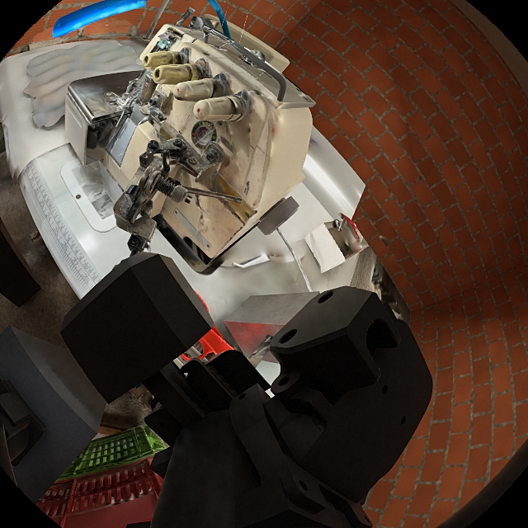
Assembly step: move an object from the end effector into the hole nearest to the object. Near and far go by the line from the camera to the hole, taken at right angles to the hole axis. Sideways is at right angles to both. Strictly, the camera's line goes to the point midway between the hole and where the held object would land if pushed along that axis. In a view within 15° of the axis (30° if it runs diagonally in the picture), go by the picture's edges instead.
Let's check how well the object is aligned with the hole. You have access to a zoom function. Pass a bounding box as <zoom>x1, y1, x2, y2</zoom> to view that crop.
<zoom>220, 300, 320, 400</zoom>
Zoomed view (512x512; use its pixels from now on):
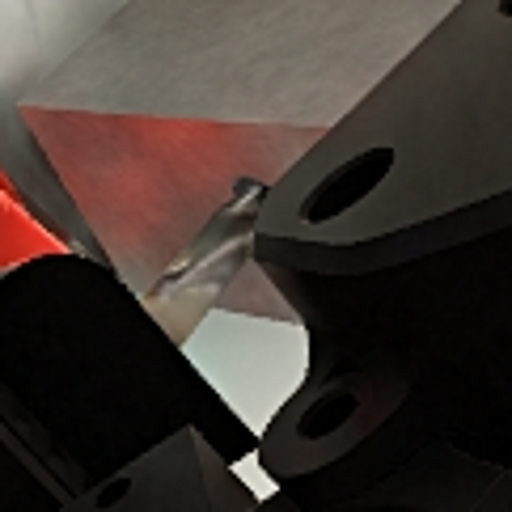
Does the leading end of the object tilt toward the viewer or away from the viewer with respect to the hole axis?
away
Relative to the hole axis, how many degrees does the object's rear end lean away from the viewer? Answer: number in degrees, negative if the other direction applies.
-9.3
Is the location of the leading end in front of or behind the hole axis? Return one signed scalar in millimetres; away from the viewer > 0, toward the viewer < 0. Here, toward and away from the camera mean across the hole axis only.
-10
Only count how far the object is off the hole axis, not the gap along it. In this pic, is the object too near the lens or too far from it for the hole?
Too near
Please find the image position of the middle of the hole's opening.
[258, 198]
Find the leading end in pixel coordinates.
[259, 198]
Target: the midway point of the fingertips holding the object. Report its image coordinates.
[72, 401]
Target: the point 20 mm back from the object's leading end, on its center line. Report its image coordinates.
[206, 266]
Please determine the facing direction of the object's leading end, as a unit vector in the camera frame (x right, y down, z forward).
[0.47, -0.36, 0.80]
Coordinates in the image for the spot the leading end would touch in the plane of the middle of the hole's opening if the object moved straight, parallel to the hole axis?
[276, 177]
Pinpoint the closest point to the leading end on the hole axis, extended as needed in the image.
[241, 219]
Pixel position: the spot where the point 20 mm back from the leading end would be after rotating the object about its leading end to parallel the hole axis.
[197, 272]
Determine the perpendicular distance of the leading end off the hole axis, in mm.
10
